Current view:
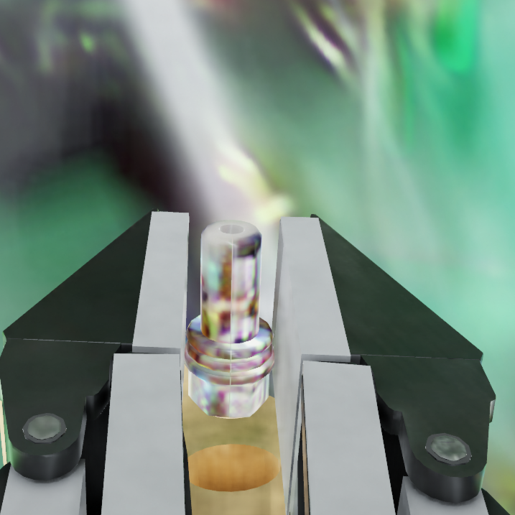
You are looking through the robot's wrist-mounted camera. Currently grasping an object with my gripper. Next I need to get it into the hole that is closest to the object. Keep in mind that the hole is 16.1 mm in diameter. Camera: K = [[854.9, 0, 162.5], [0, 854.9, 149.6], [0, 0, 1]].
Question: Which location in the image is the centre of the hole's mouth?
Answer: [230, 466]
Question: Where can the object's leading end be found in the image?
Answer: [228, 399]
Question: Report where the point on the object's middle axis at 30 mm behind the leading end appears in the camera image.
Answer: [231, 235]
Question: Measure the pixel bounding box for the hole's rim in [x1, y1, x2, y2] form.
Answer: [181, 444, 280, 491]
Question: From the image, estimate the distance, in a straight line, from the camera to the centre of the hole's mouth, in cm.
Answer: 15.1 cm
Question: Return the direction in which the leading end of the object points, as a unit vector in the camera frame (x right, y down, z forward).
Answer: [0.00, 0.96, 0.29]
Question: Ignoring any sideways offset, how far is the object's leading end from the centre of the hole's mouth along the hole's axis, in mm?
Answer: 9 mm
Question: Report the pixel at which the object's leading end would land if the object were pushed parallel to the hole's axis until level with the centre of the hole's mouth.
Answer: [231, 453]
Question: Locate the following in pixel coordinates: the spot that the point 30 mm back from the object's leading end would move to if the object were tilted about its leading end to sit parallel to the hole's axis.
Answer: [217, 225]
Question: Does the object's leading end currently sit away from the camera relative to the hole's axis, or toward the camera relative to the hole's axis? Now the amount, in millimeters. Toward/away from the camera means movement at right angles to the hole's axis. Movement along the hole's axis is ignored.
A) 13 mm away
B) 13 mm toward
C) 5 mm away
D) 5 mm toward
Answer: C
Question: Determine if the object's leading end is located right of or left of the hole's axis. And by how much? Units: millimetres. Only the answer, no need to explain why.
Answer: 0 mm
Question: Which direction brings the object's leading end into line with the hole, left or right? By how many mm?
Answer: 0 mm
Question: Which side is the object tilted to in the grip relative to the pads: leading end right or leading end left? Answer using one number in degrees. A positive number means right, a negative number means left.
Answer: 1
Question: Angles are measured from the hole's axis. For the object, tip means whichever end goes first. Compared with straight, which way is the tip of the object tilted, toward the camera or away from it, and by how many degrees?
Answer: Away from the camera, 10°
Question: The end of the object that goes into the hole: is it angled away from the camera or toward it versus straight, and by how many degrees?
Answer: Away from the camera, 10°
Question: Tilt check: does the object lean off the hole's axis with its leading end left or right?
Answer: Left
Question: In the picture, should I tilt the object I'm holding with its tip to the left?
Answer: No
